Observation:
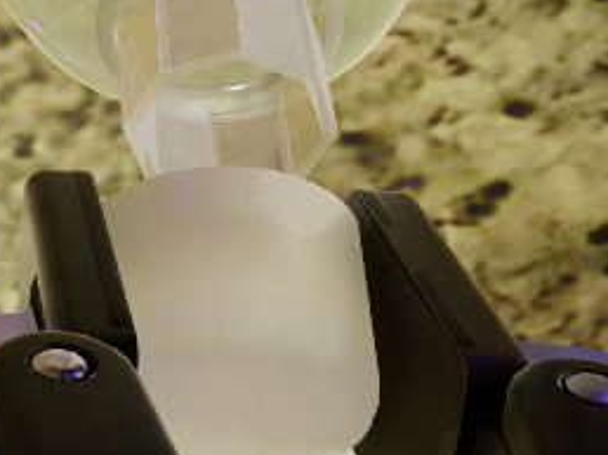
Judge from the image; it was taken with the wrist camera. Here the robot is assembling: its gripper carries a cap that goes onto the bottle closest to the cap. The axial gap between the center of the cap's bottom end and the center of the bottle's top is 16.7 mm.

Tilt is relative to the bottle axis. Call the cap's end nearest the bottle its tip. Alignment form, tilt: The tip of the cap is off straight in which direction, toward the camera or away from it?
The tip is off straight by 11° toward the camera.
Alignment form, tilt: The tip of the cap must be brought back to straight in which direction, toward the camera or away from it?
The tip must be brought back 11° away from the camera.
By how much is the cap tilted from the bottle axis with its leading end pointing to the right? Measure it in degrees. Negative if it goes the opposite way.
1
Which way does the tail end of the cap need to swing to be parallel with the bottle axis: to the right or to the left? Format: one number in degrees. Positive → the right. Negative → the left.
1
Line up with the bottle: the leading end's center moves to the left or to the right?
right
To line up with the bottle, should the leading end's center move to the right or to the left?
right
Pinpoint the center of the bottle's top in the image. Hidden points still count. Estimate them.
(230, 131)
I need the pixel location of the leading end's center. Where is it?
(216, 246)
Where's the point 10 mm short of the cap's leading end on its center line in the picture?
(224, 335)
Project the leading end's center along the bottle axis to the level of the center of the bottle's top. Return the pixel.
(204, 133)
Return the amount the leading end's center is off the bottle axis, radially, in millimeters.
2.7
